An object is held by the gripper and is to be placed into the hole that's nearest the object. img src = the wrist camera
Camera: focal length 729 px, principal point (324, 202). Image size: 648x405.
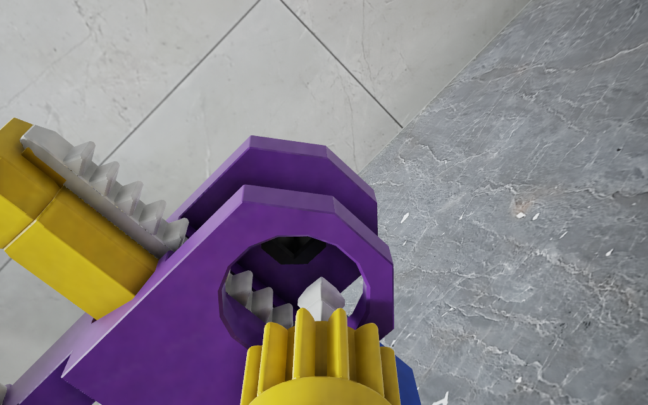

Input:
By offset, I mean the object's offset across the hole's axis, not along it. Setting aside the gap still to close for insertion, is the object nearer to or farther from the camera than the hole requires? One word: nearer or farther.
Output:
farther
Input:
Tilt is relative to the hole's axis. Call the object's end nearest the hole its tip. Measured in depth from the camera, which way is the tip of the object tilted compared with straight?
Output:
Toward the camera
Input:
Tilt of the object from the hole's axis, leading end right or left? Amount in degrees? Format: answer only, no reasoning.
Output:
3° right
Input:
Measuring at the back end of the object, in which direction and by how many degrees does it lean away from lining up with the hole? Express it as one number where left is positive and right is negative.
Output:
+3°
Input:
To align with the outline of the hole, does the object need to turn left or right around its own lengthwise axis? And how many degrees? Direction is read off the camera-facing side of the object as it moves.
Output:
1° right
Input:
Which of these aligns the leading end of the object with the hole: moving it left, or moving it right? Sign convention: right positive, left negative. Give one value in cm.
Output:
-0.55
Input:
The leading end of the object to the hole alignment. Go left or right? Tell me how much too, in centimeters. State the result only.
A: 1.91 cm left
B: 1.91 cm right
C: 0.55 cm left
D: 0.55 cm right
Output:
C
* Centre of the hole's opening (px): (293, 235)
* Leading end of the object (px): (321, 287)
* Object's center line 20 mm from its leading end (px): (320, 354)
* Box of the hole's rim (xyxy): [269, 214, 316, 255]
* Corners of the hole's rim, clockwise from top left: (269, 235), (293, 214), (316, 235), (293, 255)
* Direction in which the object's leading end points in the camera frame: [0.00, -0.51, 0.86]
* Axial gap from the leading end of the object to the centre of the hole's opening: 1.96 cm
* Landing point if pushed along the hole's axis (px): (317, 242)
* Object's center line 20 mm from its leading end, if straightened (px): (326, 346)
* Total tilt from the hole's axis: 6°
